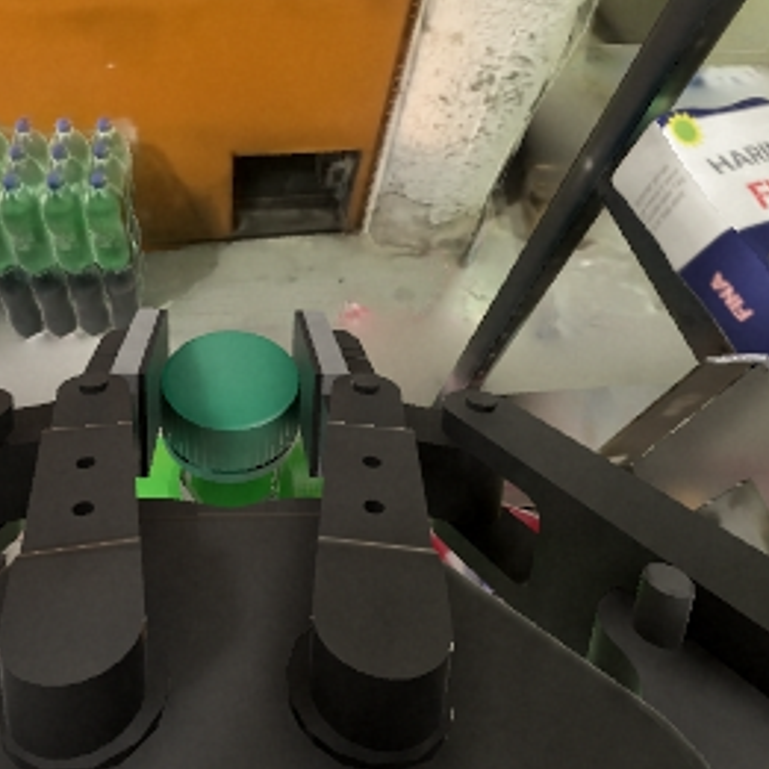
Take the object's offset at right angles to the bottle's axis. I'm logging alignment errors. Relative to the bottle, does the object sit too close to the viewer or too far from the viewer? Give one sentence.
It sits too far from the viewer.

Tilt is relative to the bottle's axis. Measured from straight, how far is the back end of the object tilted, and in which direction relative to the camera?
16°, away from the camera

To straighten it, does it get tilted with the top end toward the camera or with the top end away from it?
Top toward

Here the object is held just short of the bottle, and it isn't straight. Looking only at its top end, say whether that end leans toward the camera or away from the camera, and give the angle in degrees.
Away from the camera, 16°
